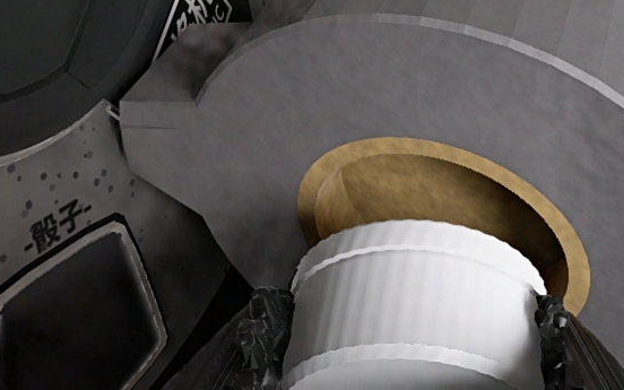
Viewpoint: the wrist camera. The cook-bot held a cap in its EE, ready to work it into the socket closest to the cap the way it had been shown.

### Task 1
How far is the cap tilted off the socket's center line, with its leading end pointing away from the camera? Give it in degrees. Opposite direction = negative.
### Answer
-1

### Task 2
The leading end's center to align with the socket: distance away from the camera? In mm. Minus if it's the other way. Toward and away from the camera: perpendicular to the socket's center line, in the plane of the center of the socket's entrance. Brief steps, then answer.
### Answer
Leading end at (418, 292), socket at (436, 250)
Gap along the axis ≈ 6.5 mm
Pushed straight in, it lands at (434, 251)
Its miss has a component of 1.1 px away from the camera
Scale that way ≈ 4.66 px/mm
Offset = 1.1 / 4.66 = 0.2 mm
So: -0.2

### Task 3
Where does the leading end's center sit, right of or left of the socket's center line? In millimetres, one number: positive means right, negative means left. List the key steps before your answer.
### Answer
Leading end at (418, 292), socket at (436, 250)
Gap along the axis ≈ 6.5 mm
Pushed straight in, it lands at (434, 251)
Its miss has a component of 1.7 px left
Scale that way ≈ 7.79 px/mm
Offset = 1.7 / 7.79 = 0.2 mm
So: -0.2

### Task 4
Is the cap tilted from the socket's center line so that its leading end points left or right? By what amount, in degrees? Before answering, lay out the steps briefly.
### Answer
Leading end at (418, 292)
10 mm back along its center line: (414, 371)
If it were straight, that would be at (392, 364)
The difference has a component of 23.3 px right
At about 8.87 px/mm, that's 23.3 / 8.87 = 2.6 mm
Its rear end leans asin(2.6 / 10) = 15° that way, so its leading end points left
So: left, 15 degrees

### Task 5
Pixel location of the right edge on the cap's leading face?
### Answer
(540, 311)

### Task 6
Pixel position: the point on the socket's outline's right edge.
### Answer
(562, 301)

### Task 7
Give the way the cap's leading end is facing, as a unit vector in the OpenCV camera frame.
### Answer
[0.07, -0.66, 0.75]

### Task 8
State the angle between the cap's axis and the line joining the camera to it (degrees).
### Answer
60 degrees
